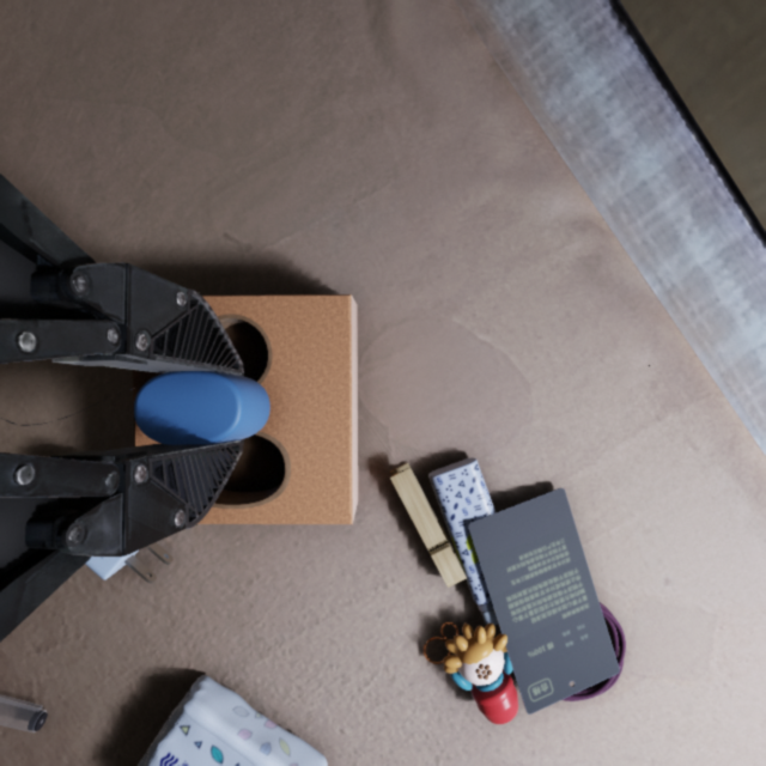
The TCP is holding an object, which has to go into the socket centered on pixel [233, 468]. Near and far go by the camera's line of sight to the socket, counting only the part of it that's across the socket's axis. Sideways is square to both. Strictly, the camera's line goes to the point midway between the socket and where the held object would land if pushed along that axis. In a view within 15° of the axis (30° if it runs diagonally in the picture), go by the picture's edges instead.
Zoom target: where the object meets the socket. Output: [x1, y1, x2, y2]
[10, 270, 380, 640]
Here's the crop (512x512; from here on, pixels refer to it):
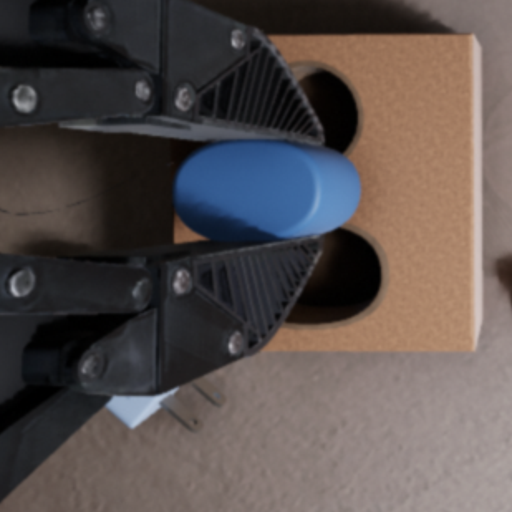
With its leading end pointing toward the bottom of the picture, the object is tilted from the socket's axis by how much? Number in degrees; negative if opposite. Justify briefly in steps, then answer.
Leading end at (293, 190)
30 mm back along its center line: (250, 190)
If it were straight, that would be at (253, 200)
The difference has a component of 10.6 px toward the top of the picture
At about 3.87 px/mm, that's 10.6 / 3.87 = 2.7 mm
Its rear end leans asin(2.7 / 30) = 5° that way, so its leading end points toward the bottom of the picture
Final answer: 5
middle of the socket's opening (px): (310, 274)
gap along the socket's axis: 4.8 mm
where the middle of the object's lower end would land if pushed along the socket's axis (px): (298, 188)
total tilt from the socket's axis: 5°
